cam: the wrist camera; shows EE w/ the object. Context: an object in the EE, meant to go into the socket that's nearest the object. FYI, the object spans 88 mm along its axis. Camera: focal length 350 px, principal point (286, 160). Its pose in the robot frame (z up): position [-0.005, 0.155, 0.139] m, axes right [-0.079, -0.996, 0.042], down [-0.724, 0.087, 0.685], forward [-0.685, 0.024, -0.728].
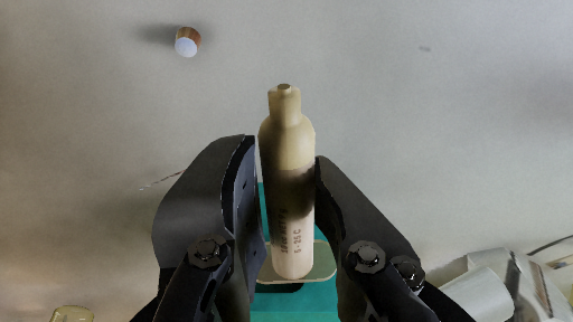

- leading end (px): (292, 262)
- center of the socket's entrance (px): (260, 268)
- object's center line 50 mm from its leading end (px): (288, 182)
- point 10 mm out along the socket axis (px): (260, 256)
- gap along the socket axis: 5.5 mm
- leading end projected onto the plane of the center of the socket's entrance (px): (291, 268)

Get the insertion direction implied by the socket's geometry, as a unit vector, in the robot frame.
[-0.99, 0.16, 0.00]

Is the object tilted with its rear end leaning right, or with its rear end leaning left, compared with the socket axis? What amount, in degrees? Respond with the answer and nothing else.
left, 7°

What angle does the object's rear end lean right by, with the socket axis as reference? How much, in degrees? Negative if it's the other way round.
-7

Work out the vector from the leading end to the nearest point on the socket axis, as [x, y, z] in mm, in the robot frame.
[2.3, 14.3, 0.0]

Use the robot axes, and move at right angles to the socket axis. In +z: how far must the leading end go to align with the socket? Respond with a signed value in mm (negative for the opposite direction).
0.0

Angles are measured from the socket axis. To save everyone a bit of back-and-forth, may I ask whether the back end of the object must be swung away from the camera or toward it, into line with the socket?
Toward

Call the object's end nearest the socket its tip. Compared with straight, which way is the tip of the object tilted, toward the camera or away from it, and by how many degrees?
Toward the camera, 2°

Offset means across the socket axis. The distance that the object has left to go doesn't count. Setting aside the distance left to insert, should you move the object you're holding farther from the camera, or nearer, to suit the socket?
Nearer

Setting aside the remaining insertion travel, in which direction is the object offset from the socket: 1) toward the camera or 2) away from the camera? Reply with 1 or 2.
2

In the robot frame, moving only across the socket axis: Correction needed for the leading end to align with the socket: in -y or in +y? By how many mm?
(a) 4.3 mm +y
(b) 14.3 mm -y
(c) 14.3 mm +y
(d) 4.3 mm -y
c
